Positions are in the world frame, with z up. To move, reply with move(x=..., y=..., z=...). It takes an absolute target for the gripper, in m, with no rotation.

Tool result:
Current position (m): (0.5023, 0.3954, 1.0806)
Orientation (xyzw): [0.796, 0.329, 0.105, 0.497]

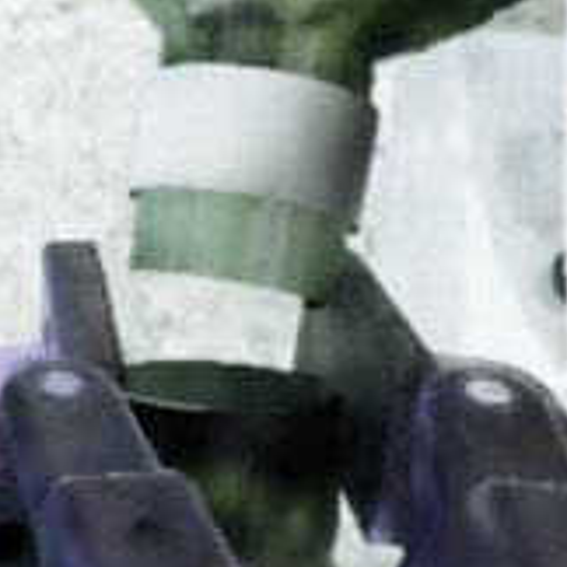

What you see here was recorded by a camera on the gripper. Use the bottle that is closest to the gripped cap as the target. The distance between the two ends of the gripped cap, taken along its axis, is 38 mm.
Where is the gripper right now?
(0.5023, 0.3954, 1.0806)
